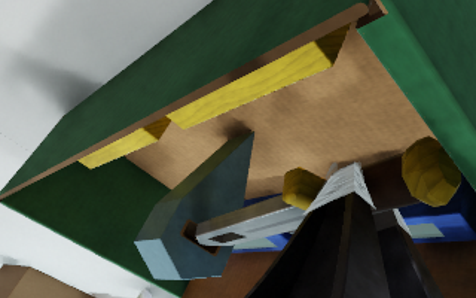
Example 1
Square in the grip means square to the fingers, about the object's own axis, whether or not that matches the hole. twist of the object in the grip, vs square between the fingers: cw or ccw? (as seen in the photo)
ccw

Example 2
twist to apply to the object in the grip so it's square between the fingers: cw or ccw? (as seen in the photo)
cw

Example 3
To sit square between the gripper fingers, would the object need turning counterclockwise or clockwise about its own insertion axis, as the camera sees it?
Clockwise

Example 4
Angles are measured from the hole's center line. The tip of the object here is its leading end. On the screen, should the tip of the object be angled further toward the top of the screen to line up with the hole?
Yes

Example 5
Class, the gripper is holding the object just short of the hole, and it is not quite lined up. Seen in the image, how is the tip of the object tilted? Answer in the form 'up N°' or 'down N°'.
down 6°

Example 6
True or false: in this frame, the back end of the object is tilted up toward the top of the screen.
True

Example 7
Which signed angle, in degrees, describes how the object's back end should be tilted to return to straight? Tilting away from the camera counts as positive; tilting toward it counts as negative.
+2°

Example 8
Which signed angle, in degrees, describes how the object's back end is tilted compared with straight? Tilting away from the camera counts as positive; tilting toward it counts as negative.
-2°

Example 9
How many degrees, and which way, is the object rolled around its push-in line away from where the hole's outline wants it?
14° counterclockwise.

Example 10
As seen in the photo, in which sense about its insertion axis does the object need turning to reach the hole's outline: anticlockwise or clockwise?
clockwise
